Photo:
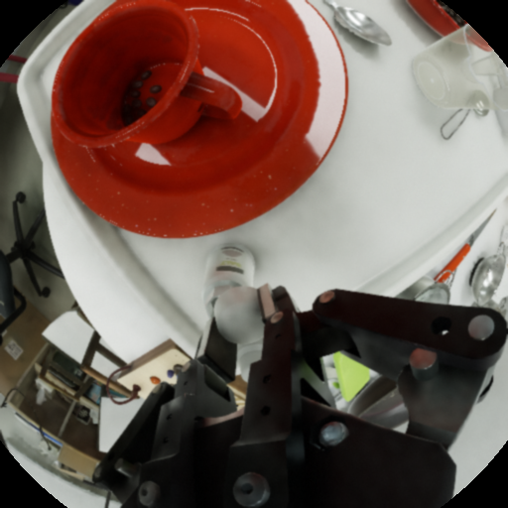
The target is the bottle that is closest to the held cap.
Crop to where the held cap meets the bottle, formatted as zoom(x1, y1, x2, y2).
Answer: zoom(150, 220, 290, 360)
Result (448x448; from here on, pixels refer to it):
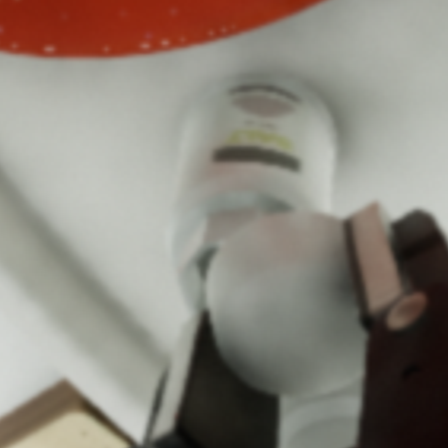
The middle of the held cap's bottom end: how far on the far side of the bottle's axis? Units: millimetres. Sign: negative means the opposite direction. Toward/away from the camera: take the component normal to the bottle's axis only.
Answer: -9.8
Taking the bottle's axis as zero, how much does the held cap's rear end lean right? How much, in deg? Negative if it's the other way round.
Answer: 6
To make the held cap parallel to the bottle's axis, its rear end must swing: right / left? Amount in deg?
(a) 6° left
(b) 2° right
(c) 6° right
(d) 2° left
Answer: a
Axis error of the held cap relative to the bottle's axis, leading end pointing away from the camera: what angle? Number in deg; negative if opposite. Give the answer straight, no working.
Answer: 1
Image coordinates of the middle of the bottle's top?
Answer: [242, 289]
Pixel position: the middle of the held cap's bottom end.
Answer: [295, 287]
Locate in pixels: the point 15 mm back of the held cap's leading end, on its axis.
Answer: [305, 341]
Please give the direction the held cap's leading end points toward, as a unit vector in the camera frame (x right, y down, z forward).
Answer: [-0.15, -0.38, 0.91]
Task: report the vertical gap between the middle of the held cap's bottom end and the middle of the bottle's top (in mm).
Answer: 10.9 mm
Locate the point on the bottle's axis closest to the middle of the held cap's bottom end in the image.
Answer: [238, 324]
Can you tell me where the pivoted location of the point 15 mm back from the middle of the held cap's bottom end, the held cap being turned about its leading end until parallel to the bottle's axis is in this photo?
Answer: [295, 342]
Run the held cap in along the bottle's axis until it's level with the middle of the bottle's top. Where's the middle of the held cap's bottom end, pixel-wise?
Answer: [295, 253]
